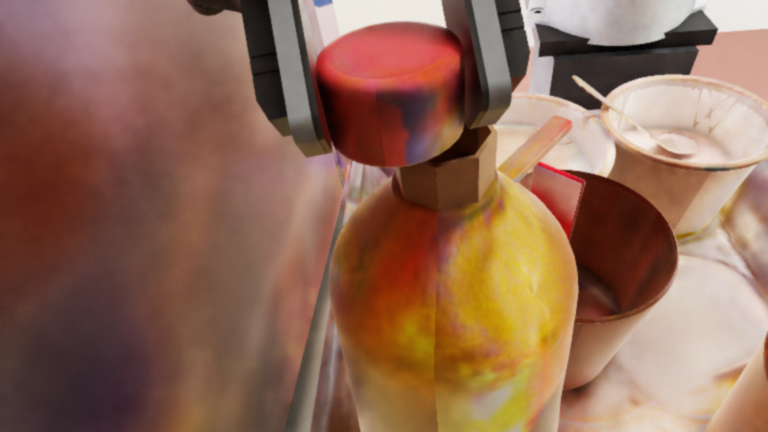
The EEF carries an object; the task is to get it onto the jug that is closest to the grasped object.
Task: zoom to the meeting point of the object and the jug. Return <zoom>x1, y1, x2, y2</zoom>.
<zoom>200, 0, 580, 380</zoom>
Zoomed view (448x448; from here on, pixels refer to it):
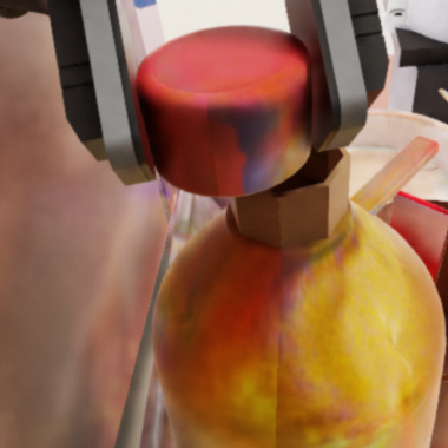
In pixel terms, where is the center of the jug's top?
(284, 155)
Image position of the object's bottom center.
(232, 150)
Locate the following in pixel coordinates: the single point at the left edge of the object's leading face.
(155, 158)
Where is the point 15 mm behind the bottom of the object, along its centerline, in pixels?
(224, 89)
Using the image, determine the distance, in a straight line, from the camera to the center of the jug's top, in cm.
12.9 cm
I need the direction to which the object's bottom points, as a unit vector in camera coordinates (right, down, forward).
[0.13, 0.69, 0.71]
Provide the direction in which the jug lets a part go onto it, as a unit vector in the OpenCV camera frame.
[0.14, 0.68, 0.72]
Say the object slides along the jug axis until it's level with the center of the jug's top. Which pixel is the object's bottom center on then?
(235, 171)
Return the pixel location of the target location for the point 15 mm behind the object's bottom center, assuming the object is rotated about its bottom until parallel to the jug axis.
(223, 90)
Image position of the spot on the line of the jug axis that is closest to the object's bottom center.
(283, 133)
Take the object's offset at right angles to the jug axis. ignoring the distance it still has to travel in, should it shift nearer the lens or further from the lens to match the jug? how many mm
further from the lens, 4.1 mm
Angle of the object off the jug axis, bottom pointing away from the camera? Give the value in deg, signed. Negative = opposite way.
-1
